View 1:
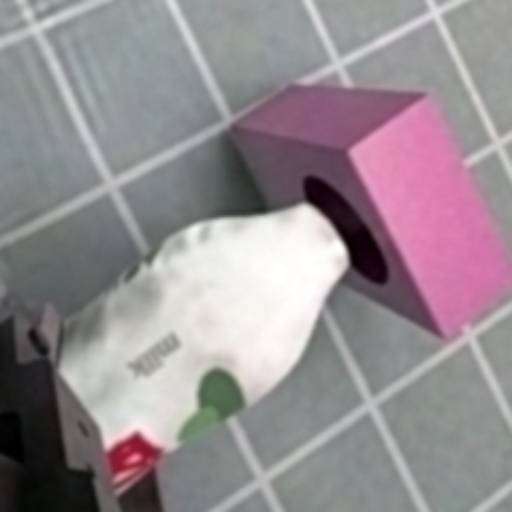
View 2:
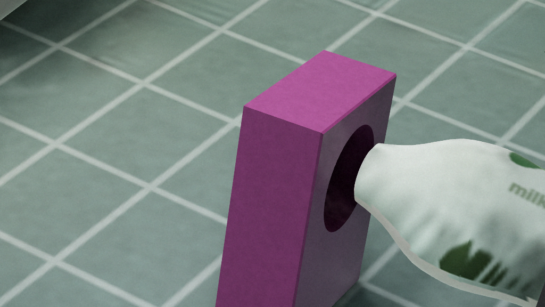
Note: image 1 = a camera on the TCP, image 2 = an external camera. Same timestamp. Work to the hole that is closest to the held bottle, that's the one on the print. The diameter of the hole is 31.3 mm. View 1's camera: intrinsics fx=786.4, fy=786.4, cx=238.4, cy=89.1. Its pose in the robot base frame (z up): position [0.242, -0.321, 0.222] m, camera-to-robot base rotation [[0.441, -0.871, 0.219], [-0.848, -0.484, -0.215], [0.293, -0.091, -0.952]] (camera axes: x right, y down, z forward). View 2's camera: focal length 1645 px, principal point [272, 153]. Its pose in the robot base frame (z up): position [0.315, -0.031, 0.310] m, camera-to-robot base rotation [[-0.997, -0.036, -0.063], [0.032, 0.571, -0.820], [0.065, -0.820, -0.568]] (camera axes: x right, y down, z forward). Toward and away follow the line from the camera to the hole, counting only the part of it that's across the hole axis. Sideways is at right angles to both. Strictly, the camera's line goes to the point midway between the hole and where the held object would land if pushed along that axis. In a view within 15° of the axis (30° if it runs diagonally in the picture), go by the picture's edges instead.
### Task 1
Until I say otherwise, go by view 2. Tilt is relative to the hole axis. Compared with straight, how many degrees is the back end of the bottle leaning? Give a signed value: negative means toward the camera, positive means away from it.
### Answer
+2.7°
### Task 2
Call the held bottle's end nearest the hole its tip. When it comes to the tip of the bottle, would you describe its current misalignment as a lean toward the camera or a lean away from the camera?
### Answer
Toward
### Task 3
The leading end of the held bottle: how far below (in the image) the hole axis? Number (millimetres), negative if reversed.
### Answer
-3.3
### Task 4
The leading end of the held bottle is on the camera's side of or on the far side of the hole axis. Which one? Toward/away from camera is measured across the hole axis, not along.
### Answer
camera's side
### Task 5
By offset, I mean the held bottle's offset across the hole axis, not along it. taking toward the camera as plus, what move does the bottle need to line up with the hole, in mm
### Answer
-7.5 mm
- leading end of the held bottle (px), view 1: [327, 233]
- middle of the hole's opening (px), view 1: [343, 230]
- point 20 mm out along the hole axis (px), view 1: [277, 279]
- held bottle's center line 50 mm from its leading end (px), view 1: [141, 367]
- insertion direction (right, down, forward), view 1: [0.80, -0.52, 0.30]
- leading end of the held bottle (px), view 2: [365, 171]
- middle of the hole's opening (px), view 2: [349, 178]
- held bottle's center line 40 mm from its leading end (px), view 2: [502, 227]
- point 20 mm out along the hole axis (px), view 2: [415, 202]
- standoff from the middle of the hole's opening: 6.1 mm
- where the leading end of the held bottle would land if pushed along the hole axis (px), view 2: [345, 164]
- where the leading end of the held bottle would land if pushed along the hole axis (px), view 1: [347, 217]
